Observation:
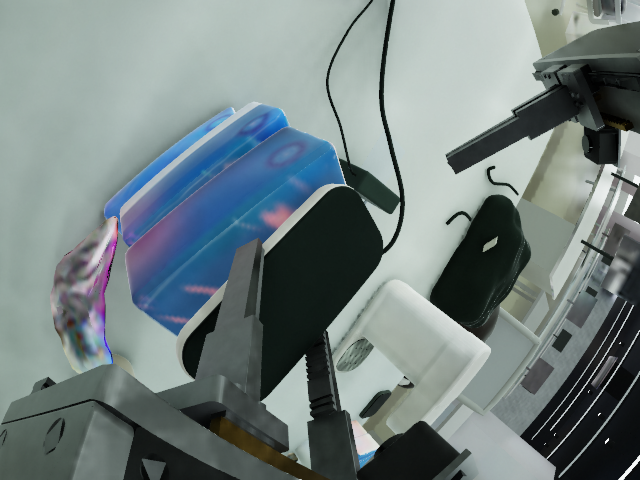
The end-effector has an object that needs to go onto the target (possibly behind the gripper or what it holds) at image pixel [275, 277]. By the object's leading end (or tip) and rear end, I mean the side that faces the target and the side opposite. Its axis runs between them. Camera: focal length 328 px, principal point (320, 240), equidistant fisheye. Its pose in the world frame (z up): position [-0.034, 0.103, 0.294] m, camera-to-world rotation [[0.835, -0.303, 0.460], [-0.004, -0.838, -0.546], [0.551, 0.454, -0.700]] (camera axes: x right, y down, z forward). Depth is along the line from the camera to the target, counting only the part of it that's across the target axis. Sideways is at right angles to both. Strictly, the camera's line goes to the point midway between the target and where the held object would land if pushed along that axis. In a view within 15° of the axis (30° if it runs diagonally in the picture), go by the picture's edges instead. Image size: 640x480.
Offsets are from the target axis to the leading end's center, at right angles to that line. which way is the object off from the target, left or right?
left

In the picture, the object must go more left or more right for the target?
More right

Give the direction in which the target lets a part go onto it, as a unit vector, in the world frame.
[0.00, 0.00, -1.00]

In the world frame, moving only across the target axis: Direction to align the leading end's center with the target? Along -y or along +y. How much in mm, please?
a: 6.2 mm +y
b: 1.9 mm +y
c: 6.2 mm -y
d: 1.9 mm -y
c

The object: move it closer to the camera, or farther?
Farther

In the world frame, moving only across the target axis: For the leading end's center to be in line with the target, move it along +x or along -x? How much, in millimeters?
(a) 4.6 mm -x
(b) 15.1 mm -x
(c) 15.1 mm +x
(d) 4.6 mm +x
d

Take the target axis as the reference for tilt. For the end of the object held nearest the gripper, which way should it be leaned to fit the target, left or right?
left

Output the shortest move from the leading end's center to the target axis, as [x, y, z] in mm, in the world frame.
[4.6, -6.2, 0.0]

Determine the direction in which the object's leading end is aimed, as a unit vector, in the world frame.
[-0.08, -0.30, -0.95]

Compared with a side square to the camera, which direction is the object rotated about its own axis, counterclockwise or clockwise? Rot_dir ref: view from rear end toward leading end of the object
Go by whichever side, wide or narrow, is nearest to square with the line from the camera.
clockwise

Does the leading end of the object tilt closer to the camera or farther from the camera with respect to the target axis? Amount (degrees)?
farther, 14 deg

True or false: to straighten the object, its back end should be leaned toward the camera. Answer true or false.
false
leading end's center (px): (284, 291)
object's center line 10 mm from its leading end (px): (294, 297)
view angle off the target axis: 45 deg
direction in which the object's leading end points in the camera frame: [-0.59, -0.16, 0.79]
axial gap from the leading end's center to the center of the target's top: 20.2 mm
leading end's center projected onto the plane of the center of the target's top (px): (267, 271)
